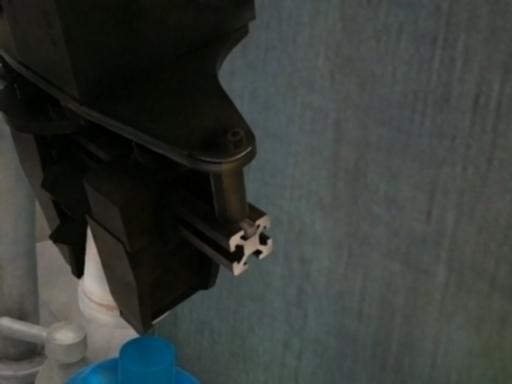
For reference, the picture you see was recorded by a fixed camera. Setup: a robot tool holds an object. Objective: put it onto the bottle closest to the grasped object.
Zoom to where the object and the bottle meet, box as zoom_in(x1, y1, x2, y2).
zoom_in(30, 194, 220, 384)
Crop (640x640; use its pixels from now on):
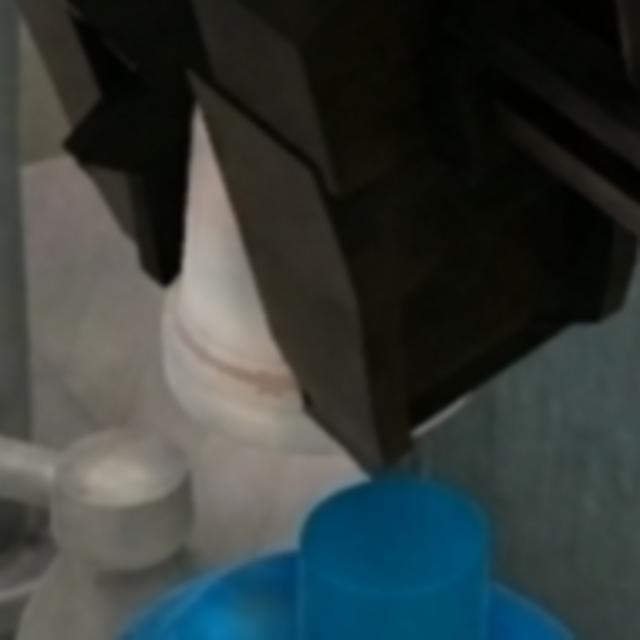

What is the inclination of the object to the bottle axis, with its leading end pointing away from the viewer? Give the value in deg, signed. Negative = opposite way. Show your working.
Leading end at (326, 359)
10 mm back along its center line: (324, 255)
If it were straight, that would be at (328, 250)
The difference has a component of 4.1 px toward the viewer
At about 6.8 px/mm, that's 4.1 / 6.8 = 0.6 mm
Its rear end leans asin(0.6 / 10) = 3° that way, so its leading end points away from the viewer
Answer: +3

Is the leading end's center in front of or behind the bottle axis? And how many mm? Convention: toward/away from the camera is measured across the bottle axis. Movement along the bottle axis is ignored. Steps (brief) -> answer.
Leading end at (326, 359), bottle at (395, 531)
Gap along the axis ≈ 16.1 mm
Pushed straight on, it lands at (322, 523)
Its miss has a component of 7.6 px away from the viewer
Scale that way ≈ 7.57 px/mm
Offset = 7.6 / 7.57 = 1.0 mm
Answer: Behind, 1.0 mm

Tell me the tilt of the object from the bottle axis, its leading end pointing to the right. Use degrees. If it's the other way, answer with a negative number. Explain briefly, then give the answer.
Leading end at (326, 359)
10 mm back along its center line: (324, 255)
If it were straight, that would be at (328, 250)
The difference has a component of 3.4 px to the left
At about 13.08 px/mm, that's 3.4 / 13.08 = 0.3 mm
Its rear end leans asin(0.3 / 10) = 2° that way, so its leading end points to the right
Answer: +2
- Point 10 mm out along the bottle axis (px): (398, 430)
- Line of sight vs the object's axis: 53°
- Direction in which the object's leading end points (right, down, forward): [-0.07, 0.87, 0.49]
